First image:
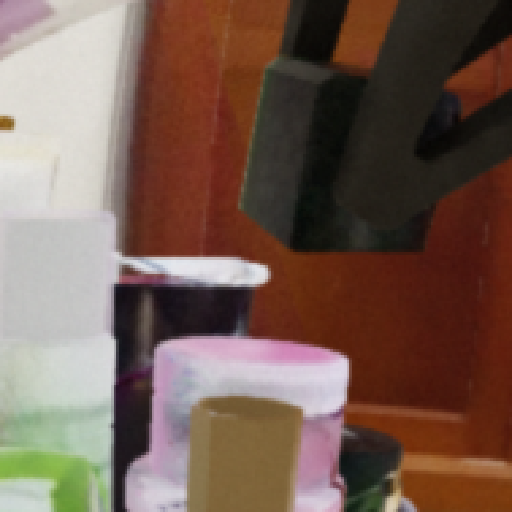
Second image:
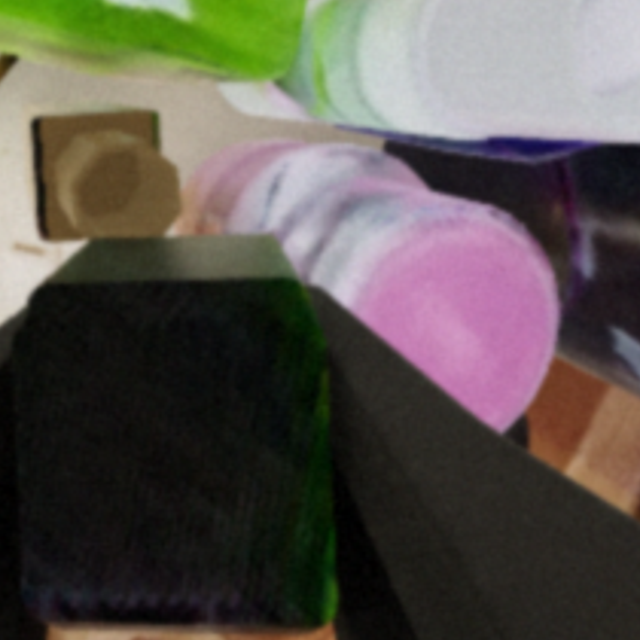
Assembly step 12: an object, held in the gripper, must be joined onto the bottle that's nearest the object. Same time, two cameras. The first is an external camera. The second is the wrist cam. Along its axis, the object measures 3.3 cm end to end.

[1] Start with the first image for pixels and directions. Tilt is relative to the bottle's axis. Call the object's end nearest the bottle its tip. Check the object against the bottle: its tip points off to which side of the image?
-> Left

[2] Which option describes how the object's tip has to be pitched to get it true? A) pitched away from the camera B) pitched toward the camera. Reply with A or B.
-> B

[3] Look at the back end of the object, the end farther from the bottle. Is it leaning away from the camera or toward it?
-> Toward it

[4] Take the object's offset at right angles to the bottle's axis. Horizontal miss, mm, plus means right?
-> 12.8 mm

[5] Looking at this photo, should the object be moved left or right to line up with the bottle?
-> It should be moved left.

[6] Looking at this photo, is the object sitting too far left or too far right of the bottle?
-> It's sitting too far right.

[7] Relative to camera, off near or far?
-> Far
